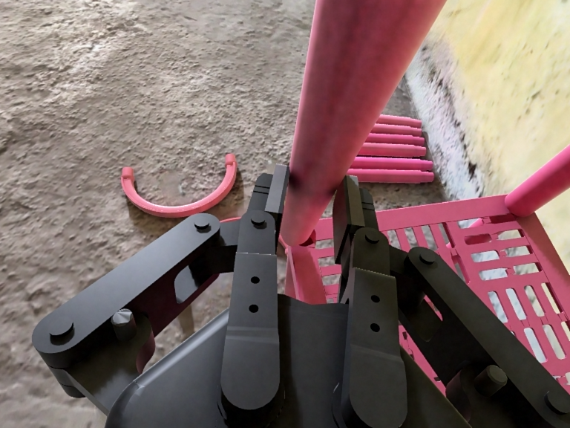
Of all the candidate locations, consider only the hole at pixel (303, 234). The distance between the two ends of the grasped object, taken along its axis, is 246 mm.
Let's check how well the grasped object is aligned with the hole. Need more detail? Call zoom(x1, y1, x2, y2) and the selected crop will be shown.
zoom(250, 160, 360, 270)
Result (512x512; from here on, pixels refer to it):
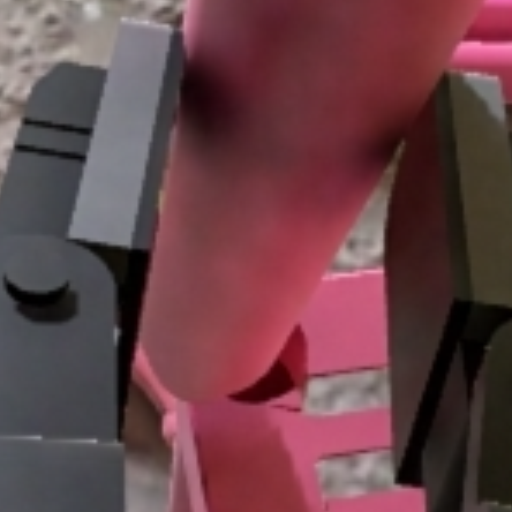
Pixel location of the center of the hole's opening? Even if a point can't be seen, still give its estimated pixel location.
(250,350)
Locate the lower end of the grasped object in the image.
(199,354)
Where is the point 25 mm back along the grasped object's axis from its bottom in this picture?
(210,322)
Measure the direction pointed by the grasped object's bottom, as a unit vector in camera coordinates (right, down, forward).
[-0.05, 0.28, 0.96]
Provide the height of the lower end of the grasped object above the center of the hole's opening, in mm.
4.3
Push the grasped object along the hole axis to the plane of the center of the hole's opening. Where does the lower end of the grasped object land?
(198,364)
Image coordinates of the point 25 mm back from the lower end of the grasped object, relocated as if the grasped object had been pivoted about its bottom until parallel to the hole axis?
(205,295)
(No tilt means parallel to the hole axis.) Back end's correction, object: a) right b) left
b
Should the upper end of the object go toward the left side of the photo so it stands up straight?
Yes
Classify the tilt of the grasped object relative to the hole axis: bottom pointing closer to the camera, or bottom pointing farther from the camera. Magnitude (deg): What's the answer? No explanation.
10° farther
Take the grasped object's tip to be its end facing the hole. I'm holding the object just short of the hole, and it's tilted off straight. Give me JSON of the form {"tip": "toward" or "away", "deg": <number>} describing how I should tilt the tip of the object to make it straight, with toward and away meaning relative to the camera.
{"tip": "toward", "deg": 10}
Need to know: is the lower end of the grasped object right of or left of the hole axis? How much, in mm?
9.1 mm left
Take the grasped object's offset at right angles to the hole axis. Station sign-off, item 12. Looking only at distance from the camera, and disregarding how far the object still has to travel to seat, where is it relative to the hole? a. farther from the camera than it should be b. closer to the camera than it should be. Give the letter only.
b
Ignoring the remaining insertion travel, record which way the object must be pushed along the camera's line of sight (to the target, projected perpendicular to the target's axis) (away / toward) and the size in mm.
Away, 4.3 mm
